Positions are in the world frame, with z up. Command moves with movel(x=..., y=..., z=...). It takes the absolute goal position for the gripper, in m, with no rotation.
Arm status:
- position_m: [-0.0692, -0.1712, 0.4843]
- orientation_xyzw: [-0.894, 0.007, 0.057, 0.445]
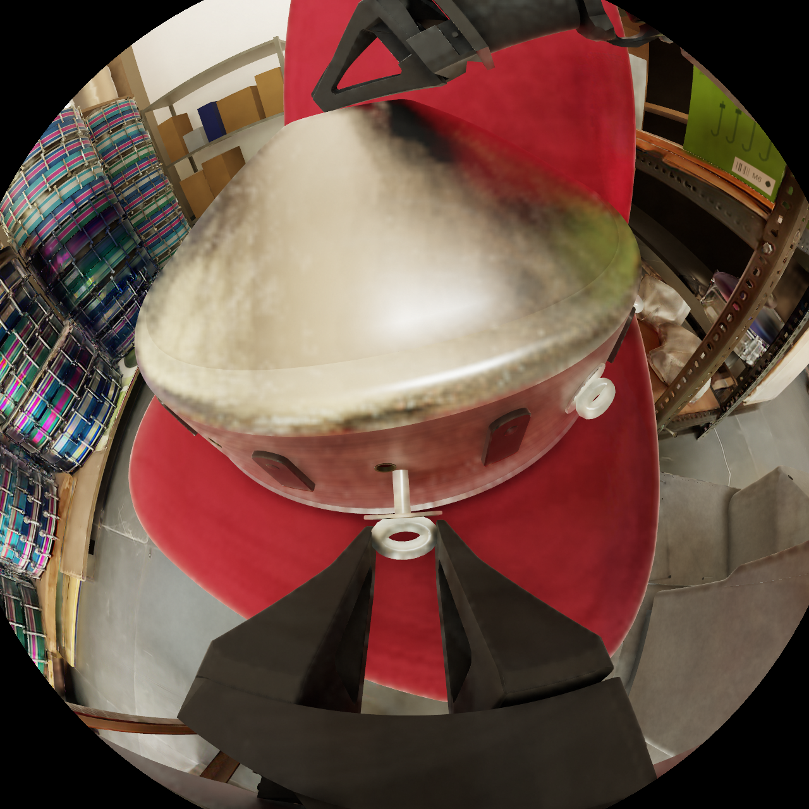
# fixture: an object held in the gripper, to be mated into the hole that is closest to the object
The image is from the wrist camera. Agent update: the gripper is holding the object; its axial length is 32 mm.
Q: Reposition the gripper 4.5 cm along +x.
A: movel(x=-0.0242, y=-0.1712, z=0.4843)
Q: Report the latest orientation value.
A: [-0.894, 0.007, 0.057, 0.445]
